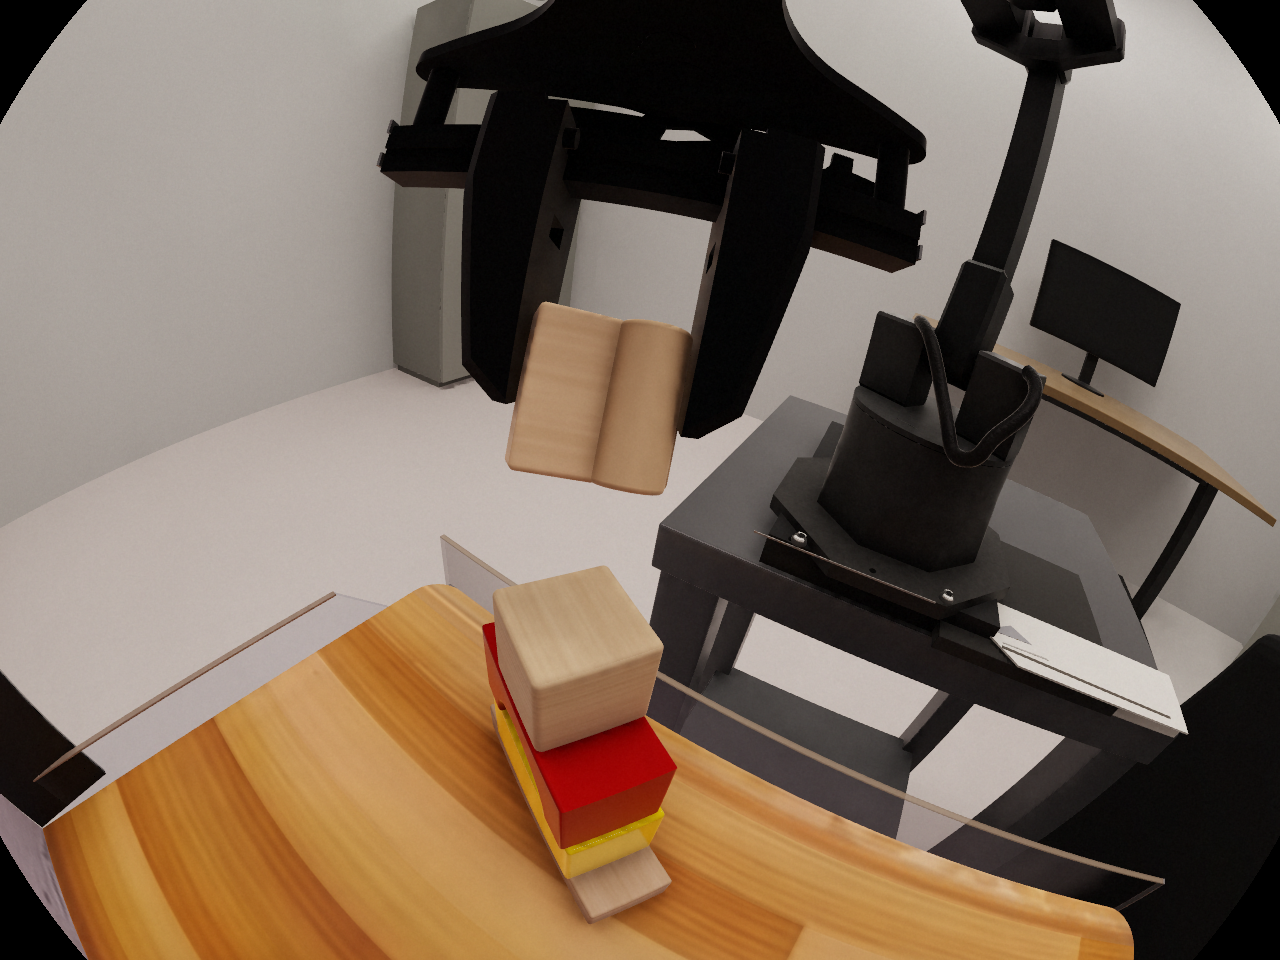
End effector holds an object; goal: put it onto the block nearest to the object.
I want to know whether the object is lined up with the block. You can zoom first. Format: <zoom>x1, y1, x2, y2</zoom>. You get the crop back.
<zoom>180, 210, 740, 770</zoom>
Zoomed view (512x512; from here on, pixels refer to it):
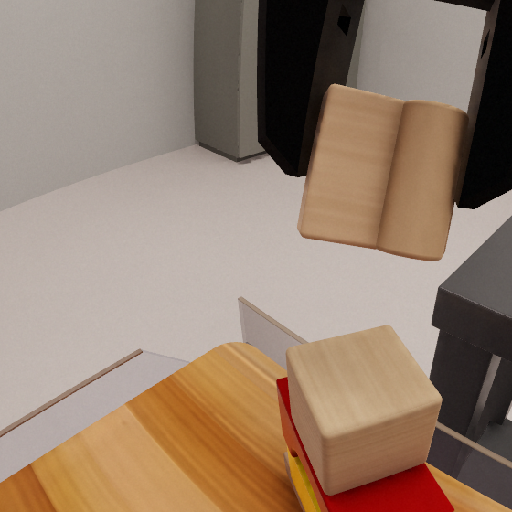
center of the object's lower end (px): (372, 244)
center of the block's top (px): (361, 371)
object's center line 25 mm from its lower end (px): (397, 116)
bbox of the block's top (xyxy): [284, 321, 445, 435]
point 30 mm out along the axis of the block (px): (370, 264)
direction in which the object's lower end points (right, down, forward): [-0.19, 0.98, 0.08]
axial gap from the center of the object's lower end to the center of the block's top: 34.4 mm
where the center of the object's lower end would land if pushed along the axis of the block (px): (361, 370)

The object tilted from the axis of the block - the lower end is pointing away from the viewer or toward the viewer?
toward

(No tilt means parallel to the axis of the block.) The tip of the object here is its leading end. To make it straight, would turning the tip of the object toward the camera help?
No

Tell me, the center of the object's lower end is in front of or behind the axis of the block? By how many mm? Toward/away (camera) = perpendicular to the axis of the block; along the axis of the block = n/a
behind, 0.3 mm
